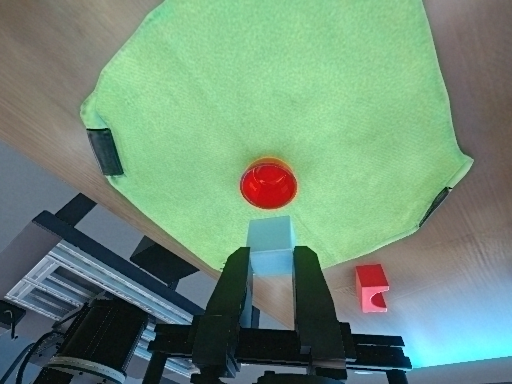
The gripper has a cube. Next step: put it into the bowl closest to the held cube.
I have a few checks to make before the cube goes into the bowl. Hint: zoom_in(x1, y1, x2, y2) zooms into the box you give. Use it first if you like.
zoom_in(200, 120, 370, 290)
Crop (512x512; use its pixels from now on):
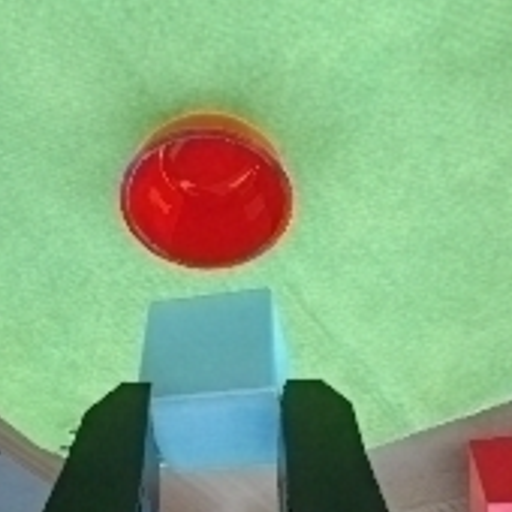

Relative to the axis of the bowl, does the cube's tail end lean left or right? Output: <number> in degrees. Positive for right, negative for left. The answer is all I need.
1

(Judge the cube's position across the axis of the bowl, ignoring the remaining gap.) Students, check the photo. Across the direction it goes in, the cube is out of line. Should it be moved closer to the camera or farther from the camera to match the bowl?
Farther

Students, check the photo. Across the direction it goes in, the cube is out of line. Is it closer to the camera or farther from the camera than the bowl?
Closer

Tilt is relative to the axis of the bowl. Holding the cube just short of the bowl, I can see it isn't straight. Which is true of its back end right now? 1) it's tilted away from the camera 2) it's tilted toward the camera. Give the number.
1

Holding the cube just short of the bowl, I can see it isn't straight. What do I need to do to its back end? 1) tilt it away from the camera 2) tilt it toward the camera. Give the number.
2

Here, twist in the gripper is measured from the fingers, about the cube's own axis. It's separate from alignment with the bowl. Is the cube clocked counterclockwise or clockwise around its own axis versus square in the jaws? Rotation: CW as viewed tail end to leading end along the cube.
Counterclockwise

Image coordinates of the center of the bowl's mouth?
(205,205)

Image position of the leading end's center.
(220,331)

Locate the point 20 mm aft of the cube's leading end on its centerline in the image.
(218,417)

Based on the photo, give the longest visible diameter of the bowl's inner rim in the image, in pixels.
156 px

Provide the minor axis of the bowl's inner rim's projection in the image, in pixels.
126 px

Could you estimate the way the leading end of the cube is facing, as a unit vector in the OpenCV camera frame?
[0.08, -0.65, 0.75]

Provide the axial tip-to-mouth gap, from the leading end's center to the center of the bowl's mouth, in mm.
54.1 mm

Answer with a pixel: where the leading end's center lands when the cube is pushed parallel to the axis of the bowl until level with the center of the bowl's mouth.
(228,181)

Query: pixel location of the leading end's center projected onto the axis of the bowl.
(191,357)
